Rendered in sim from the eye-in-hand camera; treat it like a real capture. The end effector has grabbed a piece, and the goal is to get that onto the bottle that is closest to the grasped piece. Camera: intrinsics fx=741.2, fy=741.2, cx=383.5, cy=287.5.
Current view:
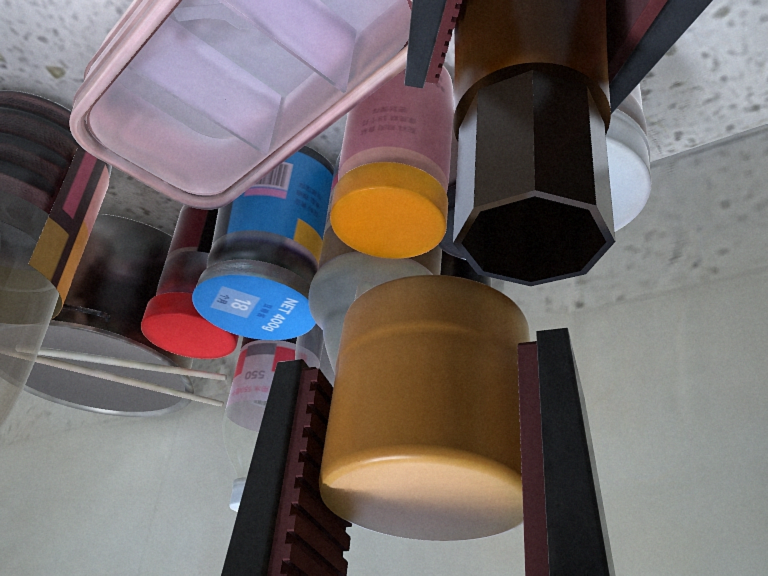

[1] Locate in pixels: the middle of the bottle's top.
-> (532,243)

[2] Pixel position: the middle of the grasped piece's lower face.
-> (435,331)

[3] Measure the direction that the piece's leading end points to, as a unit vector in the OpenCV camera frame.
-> [0.08, -0.79, 0.61]

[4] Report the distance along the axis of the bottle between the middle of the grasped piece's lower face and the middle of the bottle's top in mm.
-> 14.9 mm

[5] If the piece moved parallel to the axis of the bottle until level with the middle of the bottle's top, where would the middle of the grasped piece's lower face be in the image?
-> (439,262)

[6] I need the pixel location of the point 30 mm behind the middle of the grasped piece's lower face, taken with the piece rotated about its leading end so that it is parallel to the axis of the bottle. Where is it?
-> (424,497)

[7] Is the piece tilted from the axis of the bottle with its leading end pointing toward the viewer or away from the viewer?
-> away

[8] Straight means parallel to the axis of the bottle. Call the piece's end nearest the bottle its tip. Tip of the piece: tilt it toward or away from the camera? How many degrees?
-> Toward, 5.4°

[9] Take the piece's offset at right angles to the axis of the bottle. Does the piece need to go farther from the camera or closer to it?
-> Closer to the camera, by 6.7 mm.

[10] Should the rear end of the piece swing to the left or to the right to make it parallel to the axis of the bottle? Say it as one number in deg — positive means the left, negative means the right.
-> 1.3

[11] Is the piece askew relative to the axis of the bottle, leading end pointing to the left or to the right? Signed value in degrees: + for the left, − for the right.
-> 1.3
